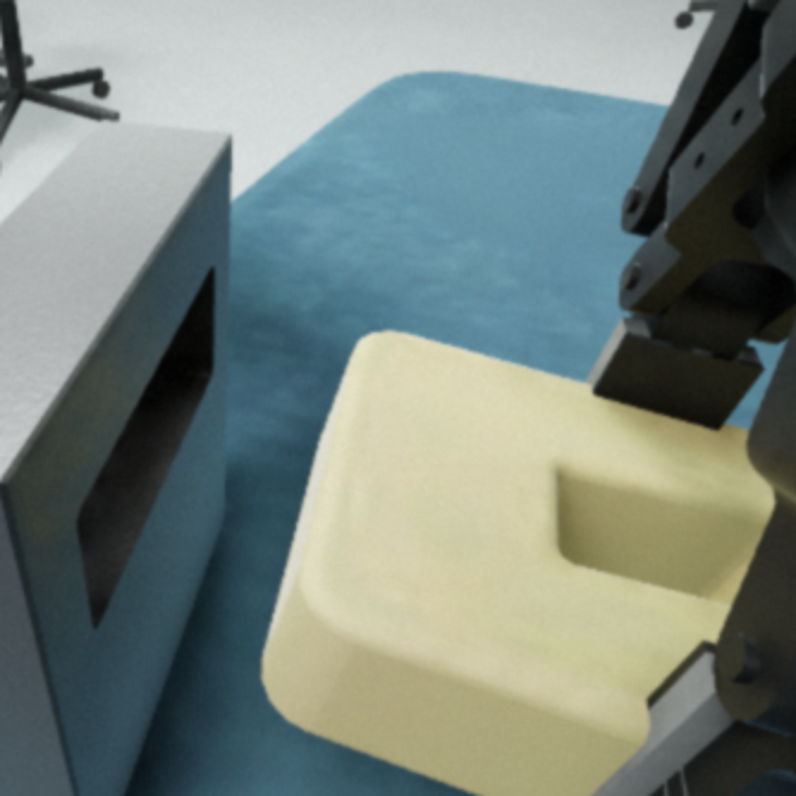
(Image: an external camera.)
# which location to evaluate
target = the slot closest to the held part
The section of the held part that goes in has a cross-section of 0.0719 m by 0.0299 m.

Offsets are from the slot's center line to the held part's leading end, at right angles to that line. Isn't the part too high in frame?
No

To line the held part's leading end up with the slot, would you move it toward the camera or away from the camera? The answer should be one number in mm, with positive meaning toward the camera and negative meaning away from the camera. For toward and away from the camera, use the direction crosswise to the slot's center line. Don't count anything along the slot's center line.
-1.5

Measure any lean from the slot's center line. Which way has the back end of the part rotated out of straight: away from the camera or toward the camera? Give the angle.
Away from the camera, 7°

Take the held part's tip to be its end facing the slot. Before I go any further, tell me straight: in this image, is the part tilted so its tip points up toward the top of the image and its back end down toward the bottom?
Yes

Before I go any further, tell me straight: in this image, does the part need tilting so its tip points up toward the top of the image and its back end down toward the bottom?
No
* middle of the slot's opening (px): (160, 428)
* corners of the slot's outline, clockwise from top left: (214, 261), (213, 372), (94, 635), (75, 517)
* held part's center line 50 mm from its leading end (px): (603, 590)
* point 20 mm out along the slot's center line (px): (263, 450)
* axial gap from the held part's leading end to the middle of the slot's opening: 30.0 mm
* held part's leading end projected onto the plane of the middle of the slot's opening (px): (152, 454)
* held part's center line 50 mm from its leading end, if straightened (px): (624, 561)
